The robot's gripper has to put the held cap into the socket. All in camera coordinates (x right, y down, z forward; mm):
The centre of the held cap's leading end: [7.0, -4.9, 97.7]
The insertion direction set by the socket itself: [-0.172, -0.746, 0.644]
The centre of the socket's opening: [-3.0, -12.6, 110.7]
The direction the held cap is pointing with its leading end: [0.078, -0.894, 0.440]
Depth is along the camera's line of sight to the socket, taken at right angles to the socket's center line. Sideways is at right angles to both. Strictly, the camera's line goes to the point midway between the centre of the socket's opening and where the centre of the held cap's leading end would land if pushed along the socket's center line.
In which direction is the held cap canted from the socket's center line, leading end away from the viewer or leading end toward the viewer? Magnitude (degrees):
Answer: 12 degrees toward
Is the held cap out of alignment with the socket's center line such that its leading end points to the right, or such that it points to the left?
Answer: Right
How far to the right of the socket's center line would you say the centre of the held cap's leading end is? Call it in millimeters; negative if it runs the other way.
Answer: 8
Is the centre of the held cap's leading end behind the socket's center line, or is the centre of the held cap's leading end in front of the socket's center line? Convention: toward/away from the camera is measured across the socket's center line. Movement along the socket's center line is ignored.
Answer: In front
